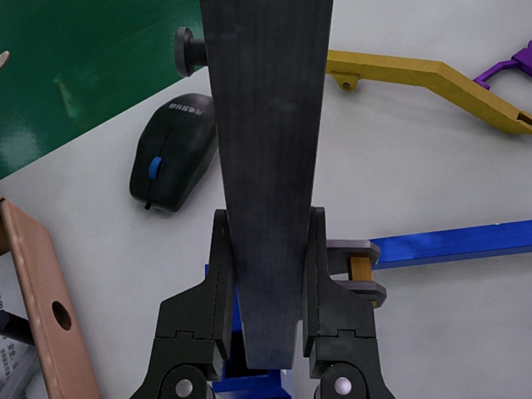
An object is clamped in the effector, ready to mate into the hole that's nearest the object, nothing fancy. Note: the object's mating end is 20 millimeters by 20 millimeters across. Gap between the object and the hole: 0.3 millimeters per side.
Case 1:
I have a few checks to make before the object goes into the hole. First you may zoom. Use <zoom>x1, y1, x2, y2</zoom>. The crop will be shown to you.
<zoom>200, 209, 390, 399</zoom>
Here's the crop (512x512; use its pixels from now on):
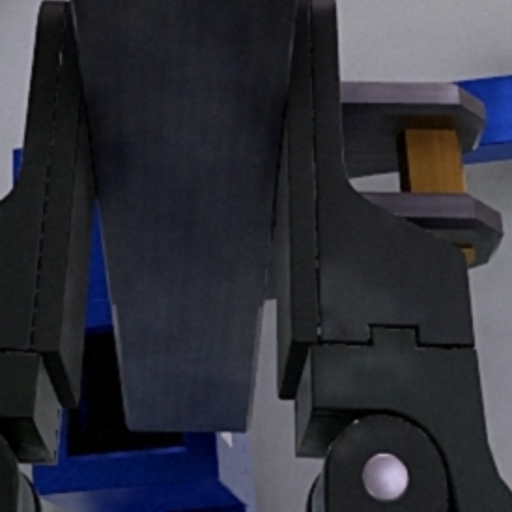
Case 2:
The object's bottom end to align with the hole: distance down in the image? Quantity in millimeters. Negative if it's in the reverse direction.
1
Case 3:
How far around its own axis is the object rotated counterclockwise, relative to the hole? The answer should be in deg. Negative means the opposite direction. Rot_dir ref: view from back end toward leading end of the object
-4.1
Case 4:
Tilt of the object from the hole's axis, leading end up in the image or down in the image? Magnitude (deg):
9.5° down
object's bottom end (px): [189, 372]
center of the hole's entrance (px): [121, 388]
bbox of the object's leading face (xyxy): [126, 313, 250, 434]
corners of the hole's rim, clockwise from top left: [60, 332], [177, 321], [185, 448], [62, 459]
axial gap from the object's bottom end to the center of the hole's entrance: 10 mm
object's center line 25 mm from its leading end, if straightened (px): [164, 339]
